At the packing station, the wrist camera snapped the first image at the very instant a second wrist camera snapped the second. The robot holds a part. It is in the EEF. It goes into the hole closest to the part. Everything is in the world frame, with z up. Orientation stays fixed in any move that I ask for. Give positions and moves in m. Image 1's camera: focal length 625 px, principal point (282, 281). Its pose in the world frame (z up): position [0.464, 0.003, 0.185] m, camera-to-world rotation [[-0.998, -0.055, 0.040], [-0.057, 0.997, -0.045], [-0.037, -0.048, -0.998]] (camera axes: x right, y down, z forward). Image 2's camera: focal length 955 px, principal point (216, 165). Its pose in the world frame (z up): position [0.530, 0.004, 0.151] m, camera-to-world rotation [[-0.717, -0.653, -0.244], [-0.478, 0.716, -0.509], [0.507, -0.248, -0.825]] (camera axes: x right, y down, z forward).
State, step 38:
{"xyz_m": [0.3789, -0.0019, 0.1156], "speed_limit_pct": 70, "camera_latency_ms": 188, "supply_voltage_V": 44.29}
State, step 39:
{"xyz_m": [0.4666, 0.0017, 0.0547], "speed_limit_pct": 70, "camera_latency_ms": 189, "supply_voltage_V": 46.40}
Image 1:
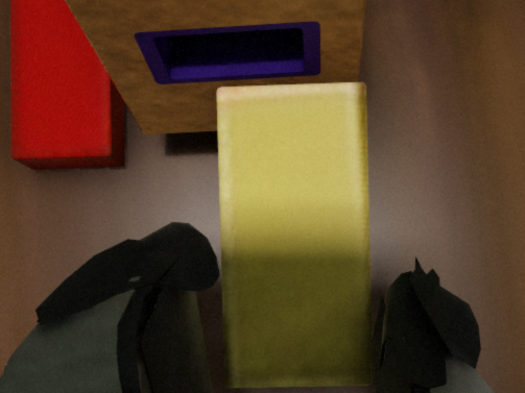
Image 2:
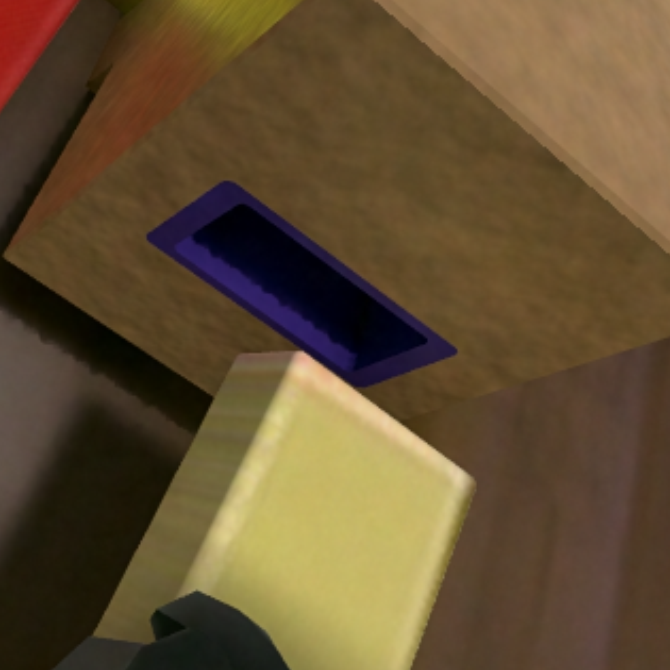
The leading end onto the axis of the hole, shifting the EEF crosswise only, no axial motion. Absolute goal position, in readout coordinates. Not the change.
[0.4789, 0.0029, 0.0542]
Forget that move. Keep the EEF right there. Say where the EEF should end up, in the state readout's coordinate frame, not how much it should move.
[0.4666, 0.0017, 0.0547]
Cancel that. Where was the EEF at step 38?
[0.3789, -0.0019, 0.1156]
